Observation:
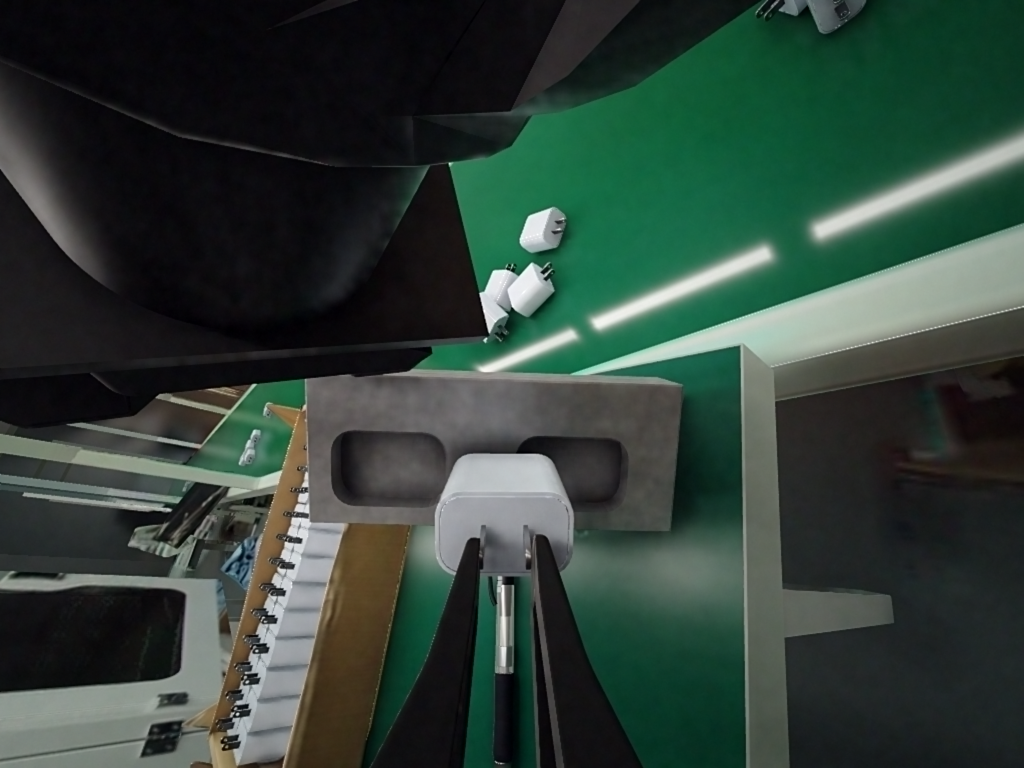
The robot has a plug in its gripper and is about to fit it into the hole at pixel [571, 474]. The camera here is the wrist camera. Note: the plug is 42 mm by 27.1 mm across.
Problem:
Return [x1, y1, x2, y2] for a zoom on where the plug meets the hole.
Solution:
[310, 330, 670, 690]
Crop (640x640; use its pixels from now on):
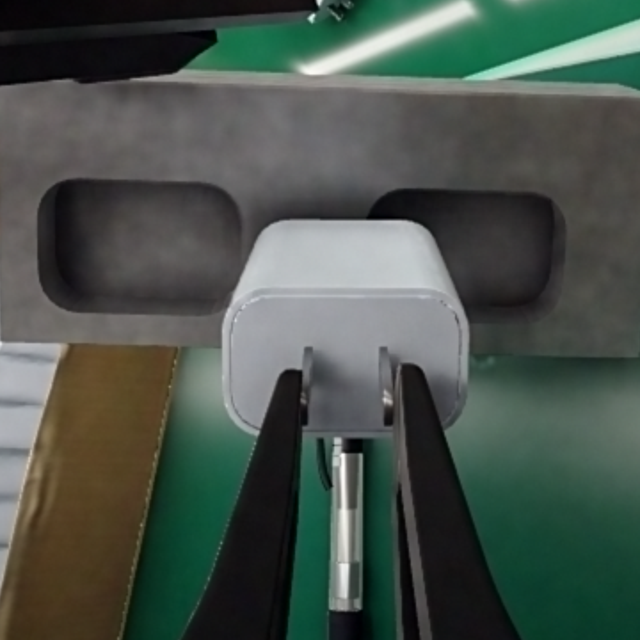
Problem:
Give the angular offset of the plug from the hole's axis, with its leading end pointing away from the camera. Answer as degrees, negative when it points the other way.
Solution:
1.6
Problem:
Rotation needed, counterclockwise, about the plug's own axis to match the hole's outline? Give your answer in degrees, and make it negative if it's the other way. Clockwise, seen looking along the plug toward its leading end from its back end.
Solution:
-1.4
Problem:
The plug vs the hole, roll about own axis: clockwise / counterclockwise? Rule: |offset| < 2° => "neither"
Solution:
neither
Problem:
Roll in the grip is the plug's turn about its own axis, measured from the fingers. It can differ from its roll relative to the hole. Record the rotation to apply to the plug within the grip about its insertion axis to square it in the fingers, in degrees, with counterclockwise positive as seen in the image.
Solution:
-1.6°
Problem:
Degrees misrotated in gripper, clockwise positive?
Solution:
-1.6°
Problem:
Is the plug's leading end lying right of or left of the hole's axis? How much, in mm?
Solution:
Left, 28.0 mm
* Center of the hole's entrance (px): (464, 257)
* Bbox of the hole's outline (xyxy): [361, 186, 569, 325]
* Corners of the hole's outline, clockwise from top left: (366, 186), (569, 193), (559, 325), (361, 320)
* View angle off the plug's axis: 19.6°
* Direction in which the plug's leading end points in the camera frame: [-0.02, -0.10, 1.00]
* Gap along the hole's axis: 5.6 mm
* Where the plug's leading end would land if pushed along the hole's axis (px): (345, 268)
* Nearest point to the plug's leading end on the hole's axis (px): (468, 265)
